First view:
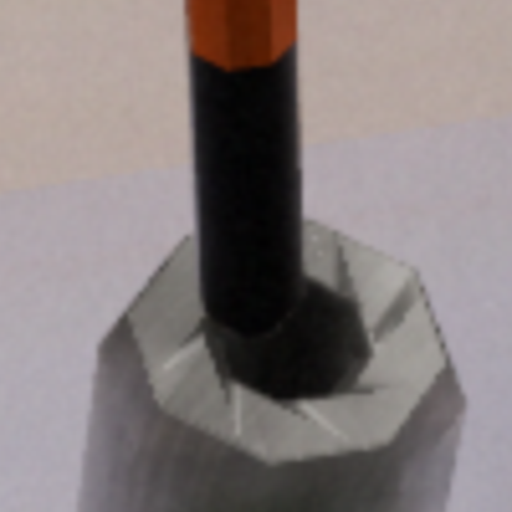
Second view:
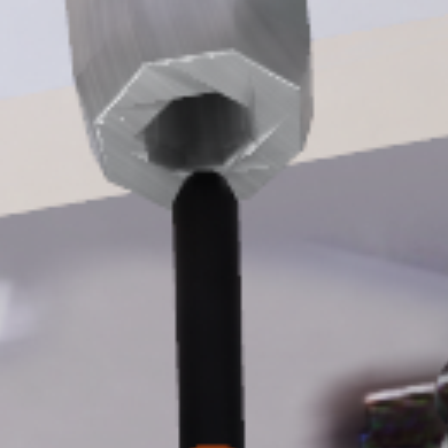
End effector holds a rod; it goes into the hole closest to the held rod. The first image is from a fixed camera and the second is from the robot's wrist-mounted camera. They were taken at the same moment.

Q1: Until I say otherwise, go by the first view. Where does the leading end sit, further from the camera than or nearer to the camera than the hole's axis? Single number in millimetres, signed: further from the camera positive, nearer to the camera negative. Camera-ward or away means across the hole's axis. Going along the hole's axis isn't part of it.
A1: -1.0
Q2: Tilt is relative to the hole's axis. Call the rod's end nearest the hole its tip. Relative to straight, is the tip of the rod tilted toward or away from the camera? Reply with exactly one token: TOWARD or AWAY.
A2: TOWARD
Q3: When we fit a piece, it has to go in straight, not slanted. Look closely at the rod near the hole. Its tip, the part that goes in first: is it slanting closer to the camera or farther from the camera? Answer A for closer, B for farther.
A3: A
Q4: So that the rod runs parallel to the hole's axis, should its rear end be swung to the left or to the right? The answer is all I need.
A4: Right
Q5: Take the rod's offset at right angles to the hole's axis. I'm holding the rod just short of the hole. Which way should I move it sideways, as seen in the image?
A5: Right.
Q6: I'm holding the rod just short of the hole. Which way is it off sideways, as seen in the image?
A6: Left.
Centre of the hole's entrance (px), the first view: (288, 337)
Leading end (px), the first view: (251, 319)
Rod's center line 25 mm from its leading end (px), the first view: (242, 59)
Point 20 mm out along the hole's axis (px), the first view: (321, 145)
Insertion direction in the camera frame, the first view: [-0.06, 0.64, 0.76]
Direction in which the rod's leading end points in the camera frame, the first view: [0.07, 0.69, 0.72]
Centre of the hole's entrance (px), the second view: (201, 137)
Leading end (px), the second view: (204, 179)
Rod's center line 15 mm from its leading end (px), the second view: (208, 332)
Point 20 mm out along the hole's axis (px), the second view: (221, 332)
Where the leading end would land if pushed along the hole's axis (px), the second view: (202, 157)
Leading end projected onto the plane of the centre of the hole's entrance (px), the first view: (248, 341)
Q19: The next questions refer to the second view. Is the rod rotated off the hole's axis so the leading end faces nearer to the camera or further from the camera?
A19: Nearer
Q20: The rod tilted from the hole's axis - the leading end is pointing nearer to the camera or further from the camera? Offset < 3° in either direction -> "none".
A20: Nearer
